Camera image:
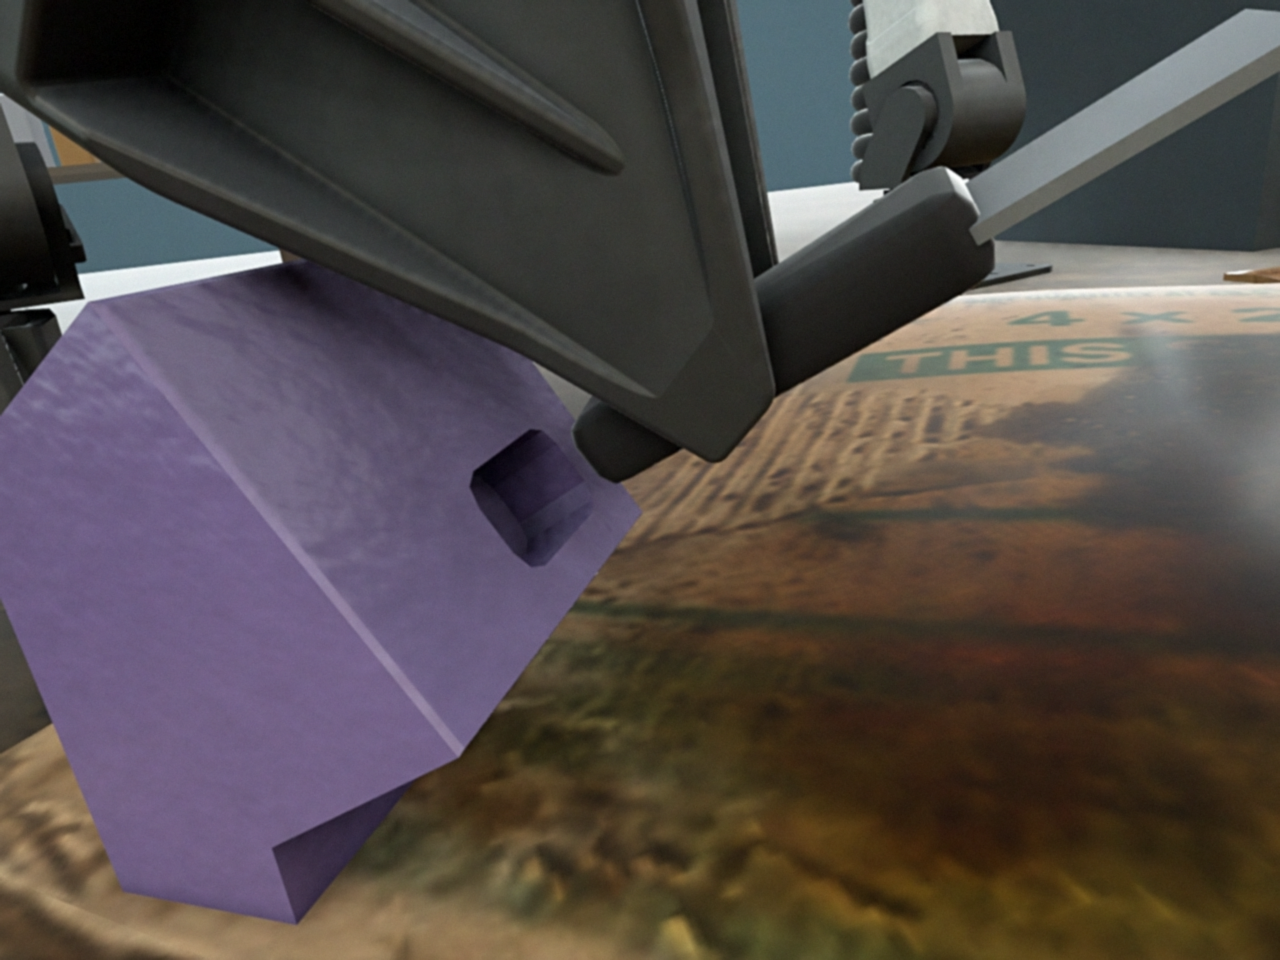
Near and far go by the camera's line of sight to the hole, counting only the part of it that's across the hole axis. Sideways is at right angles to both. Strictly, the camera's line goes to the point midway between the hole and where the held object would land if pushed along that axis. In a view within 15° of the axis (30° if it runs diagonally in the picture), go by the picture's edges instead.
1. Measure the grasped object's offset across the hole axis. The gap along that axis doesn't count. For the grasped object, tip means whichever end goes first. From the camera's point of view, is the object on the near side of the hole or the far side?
The far side.
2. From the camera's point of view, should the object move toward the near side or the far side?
Toward the near side.
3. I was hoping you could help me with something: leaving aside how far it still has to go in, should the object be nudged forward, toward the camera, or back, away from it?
forward
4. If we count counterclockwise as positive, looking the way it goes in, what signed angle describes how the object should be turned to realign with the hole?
-10°
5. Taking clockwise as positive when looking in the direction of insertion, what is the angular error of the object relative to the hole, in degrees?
-10°
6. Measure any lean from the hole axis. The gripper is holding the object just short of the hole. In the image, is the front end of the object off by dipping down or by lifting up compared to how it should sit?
up
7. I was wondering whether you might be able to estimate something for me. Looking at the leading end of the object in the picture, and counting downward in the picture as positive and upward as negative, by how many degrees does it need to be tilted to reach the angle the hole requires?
+3°
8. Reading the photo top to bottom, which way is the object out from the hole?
Toward the top
